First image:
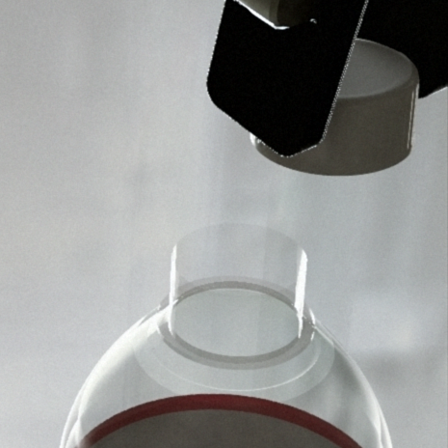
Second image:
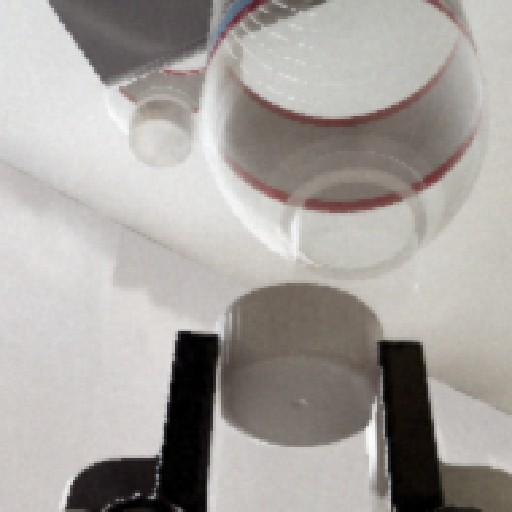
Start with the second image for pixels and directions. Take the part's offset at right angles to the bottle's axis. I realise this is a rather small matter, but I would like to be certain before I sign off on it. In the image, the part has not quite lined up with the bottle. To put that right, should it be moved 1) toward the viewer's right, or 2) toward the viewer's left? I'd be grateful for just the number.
1
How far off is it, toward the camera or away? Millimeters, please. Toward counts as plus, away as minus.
+9 mm
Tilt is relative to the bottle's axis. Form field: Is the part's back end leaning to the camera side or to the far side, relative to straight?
The back end leans 2° to the far side.
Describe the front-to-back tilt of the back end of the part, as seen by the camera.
Leaning away from the camera
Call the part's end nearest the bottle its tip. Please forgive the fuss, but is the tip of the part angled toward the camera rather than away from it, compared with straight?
Yes
